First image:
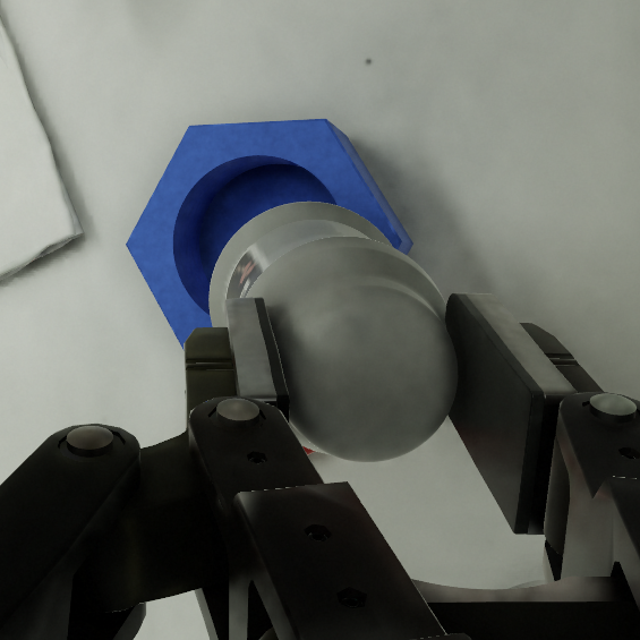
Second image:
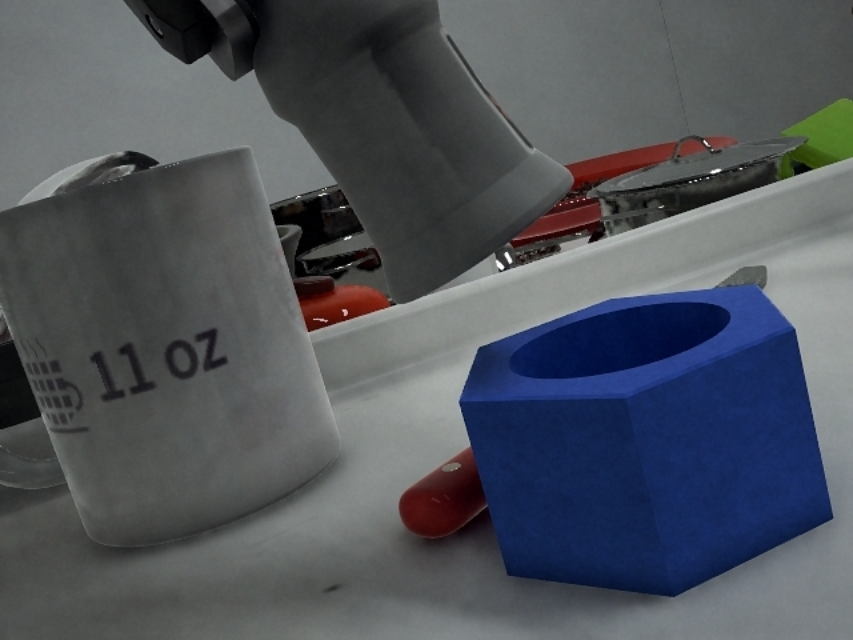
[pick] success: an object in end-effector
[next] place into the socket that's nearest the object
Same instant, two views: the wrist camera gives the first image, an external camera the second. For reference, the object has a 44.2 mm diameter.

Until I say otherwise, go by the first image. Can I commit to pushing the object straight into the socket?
No. Swing the object's rear end 18° to the left and 8° toward the top of the picture, pivoting on its leading end. Shift the object 17.1 mm to the left and 13.0 mm toward the top of the picture. Then guide it straight in.
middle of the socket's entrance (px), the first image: (256, 243)
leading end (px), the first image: (307, 298)
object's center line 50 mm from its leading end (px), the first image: (347, 349)
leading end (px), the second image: (484, 242)
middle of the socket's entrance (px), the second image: (616, 337)
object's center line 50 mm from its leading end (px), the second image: (340, 35)
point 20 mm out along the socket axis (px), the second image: (593, 242)
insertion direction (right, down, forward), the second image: [0.27, 0.94, 0.20]
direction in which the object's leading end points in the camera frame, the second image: [0.58, 0.80, 0.15]
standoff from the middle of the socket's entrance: 24.9 mm
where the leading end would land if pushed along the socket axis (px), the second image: (514, 356)
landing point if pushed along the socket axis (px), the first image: (324, 295)
